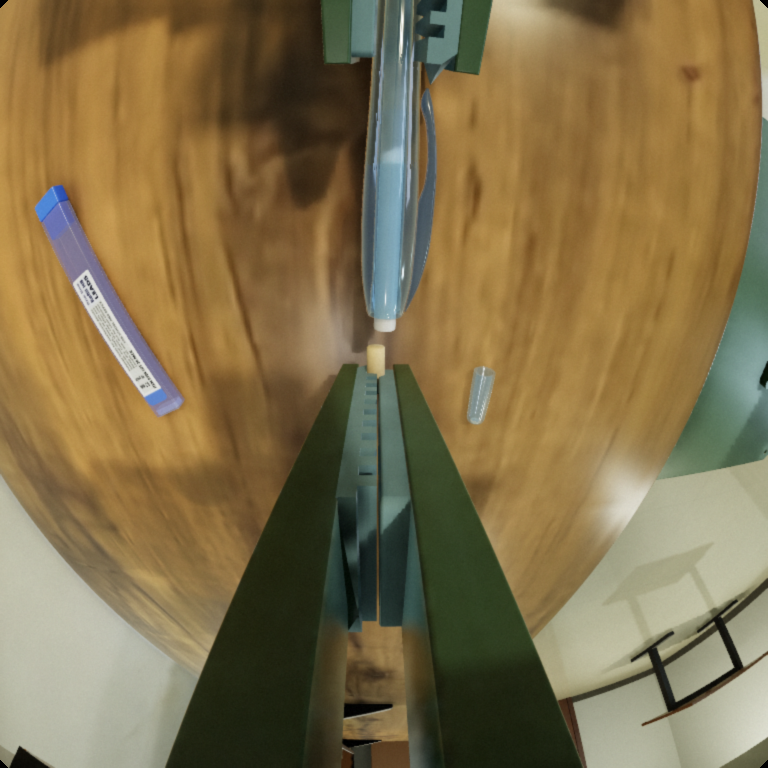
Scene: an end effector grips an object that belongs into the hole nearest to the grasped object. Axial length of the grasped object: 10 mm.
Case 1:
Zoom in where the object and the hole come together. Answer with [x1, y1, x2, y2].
[320, 290, 420, 390]
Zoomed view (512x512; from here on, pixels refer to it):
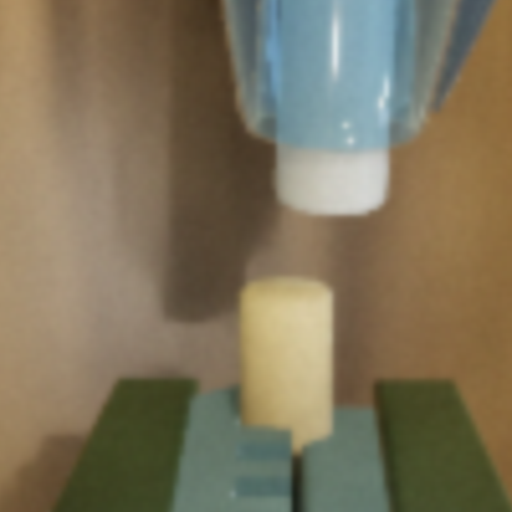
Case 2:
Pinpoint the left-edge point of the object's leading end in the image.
[239, 286]
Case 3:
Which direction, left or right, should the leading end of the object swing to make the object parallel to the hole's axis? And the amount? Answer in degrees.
right, 1°
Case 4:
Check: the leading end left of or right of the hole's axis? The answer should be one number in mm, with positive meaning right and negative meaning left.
-2
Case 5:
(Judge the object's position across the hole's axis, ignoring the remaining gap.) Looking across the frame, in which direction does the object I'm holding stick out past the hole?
To the left.
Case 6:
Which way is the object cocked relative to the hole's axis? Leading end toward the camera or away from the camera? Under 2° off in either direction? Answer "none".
away
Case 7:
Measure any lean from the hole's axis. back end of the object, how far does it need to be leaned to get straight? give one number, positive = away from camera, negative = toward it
+6°
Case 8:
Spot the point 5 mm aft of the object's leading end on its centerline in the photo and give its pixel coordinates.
[285, 411]
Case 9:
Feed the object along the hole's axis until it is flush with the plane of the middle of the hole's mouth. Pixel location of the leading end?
[288, 214]
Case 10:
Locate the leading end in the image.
[286, 287]
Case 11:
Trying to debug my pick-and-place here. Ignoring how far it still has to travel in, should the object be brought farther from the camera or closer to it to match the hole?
Farther
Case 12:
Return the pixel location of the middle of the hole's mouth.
[330, 198]
